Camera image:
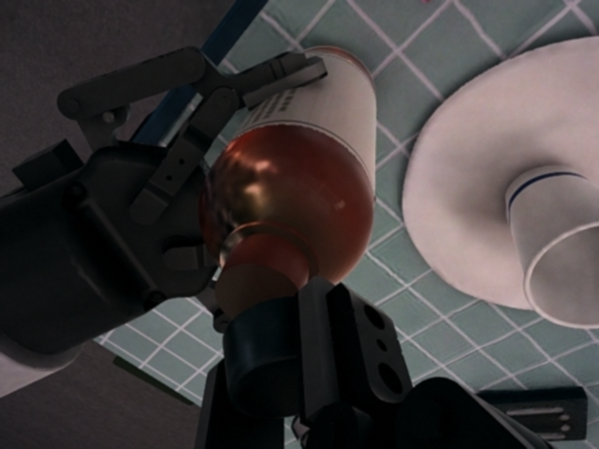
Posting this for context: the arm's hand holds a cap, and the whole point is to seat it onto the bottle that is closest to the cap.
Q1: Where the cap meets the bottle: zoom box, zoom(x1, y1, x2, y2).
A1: zoom(170, 190, 400, 420)
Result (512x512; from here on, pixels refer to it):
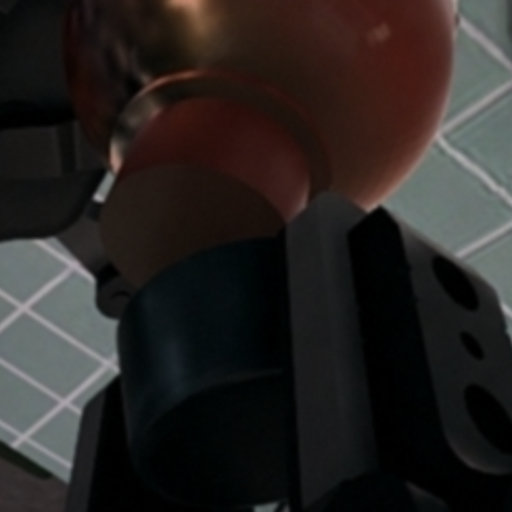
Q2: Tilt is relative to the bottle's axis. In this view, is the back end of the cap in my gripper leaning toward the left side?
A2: No
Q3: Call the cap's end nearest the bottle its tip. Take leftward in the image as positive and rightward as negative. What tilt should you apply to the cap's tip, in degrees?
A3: -22°
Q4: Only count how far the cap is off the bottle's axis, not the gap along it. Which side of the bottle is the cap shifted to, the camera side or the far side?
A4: The far side, 2.5 mm.
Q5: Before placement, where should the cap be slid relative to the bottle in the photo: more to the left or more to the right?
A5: It should be slid more to the left.
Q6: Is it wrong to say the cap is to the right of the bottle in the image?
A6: No
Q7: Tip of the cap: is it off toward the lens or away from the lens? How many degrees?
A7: Toward the lens, 3°
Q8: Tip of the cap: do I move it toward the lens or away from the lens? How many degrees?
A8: Away from the lens, 3°
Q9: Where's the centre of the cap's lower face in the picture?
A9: [244, 319]
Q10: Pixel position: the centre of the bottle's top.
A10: [195, 243]
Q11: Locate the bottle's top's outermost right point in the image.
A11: [291, 271]
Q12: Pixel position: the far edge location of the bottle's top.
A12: [177, 308]
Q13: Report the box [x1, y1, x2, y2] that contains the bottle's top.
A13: [99, 164, 293, 313]
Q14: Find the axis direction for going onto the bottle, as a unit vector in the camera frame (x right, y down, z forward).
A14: [0.15, -0.54, 0.82]
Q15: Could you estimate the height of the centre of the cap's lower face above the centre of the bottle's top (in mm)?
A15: 7.6
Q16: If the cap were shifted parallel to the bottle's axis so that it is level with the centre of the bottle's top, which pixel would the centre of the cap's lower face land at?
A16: [255, 275]
